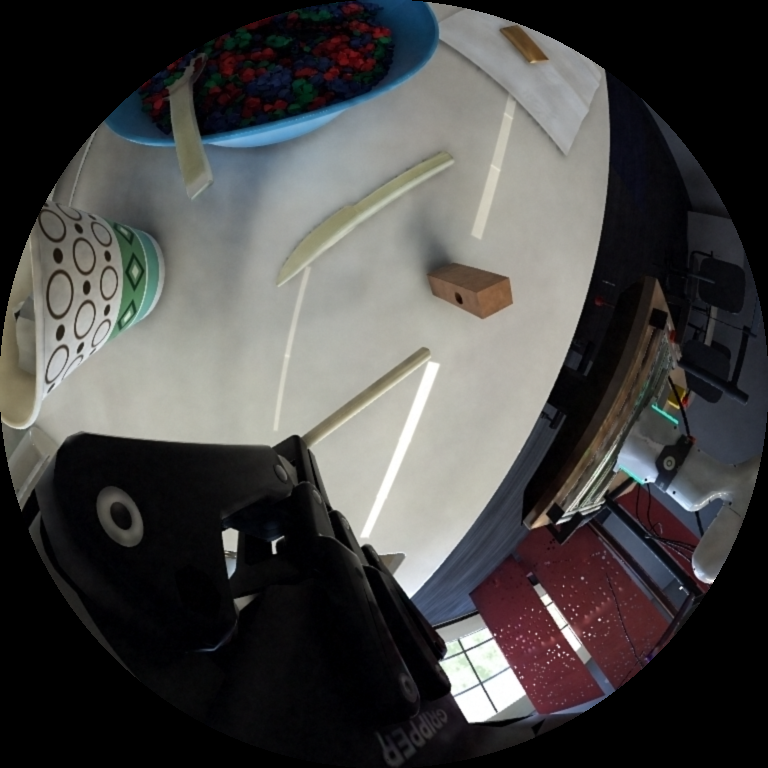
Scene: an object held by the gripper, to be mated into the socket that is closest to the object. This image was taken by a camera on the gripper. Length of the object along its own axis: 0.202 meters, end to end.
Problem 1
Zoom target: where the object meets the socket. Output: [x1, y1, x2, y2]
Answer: [380, 260, 530, 410]
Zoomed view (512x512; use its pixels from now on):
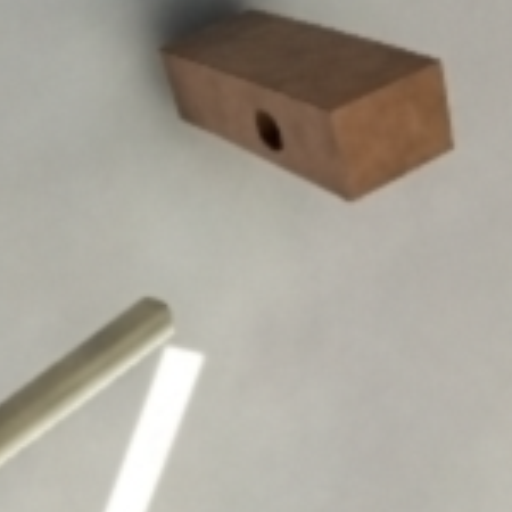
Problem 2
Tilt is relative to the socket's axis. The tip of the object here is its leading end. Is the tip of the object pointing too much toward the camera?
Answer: No
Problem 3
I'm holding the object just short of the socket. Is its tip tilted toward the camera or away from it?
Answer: Away from the camera.
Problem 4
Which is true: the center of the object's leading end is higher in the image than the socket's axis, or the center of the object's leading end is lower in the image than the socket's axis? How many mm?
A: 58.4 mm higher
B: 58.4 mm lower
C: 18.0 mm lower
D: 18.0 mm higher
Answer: C
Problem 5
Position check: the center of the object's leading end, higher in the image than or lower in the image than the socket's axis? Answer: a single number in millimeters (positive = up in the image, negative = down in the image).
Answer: -18.0
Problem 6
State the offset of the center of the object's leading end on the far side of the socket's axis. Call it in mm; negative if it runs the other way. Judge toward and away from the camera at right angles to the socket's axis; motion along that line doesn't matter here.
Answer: -2.9
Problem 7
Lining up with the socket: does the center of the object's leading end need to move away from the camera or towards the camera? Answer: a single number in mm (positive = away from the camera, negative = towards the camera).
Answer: 2.9
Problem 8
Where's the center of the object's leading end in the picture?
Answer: (161, 312)
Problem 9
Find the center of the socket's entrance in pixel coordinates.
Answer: (268, 130)
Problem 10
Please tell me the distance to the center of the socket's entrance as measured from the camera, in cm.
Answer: 15.5 cm
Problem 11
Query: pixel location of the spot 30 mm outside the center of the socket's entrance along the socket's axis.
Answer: (115, 206)
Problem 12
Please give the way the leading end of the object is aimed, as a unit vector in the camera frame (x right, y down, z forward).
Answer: [0.75, -0.57, 0.32]
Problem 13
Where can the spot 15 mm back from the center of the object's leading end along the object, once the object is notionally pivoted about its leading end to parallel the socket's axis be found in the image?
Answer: (77, 358)
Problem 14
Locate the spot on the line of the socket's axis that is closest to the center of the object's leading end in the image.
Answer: (102, 213)
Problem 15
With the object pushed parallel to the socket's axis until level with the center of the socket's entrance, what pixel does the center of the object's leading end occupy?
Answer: (325, 223)
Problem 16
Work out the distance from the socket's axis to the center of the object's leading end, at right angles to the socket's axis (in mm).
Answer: 18.2
